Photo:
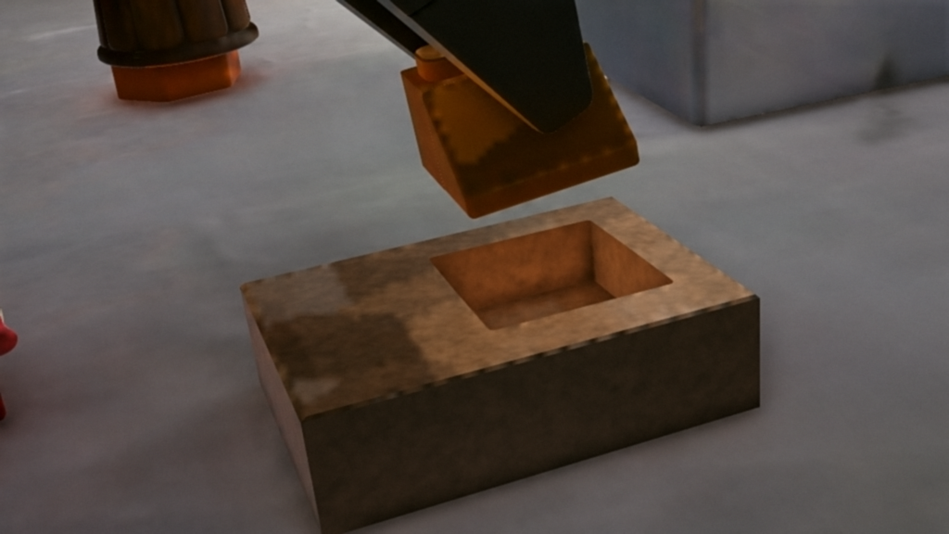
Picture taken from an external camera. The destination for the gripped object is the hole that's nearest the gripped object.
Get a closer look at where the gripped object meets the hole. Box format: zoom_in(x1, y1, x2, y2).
zoom_in(360, 50, 770, 460)
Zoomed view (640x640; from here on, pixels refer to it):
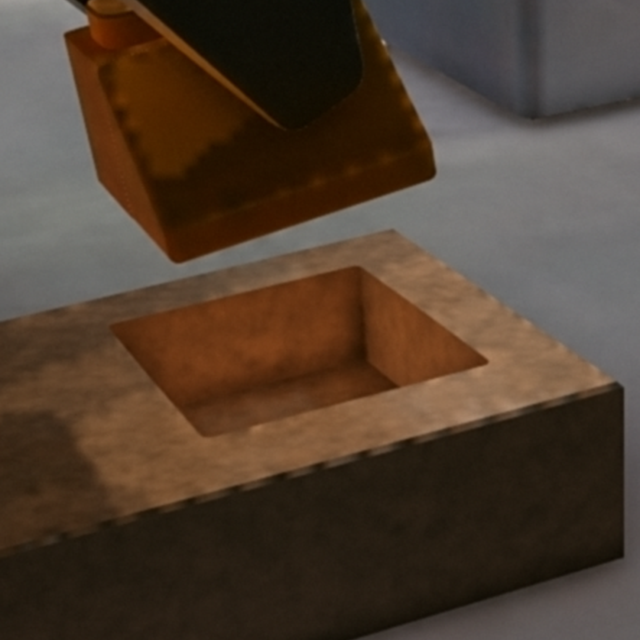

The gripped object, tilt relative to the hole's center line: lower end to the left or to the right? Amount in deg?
Right, 6 deg

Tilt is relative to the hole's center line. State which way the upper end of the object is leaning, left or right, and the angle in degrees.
Left, 6 degrees

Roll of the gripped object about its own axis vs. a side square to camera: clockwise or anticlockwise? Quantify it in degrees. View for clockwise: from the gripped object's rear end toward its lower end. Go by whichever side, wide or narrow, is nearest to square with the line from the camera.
Anticlockwise, 16 deg

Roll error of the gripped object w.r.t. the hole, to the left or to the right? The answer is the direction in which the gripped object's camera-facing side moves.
Left

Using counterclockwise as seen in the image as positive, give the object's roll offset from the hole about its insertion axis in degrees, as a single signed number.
-2

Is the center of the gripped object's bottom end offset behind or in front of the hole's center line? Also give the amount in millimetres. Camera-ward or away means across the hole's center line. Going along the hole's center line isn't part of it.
0 mm

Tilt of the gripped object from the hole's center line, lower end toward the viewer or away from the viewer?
Away

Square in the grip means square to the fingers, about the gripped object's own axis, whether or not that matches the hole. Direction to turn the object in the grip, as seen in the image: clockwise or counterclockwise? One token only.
counterclockwise
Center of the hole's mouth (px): [289, 343]
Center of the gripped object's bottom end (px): [259, 179]
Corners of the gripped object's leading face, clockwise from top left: [95, 180], [331, 104], [440, 179], [173, 268]
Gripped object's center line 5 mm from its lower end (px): [251, 140]
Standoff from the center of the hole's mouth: 21 mm
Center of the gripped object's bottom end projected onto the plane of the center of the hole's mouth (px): [273, 344]
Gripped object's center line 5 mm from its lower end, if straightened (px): [255, 139]
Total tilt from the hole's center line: 7 deg
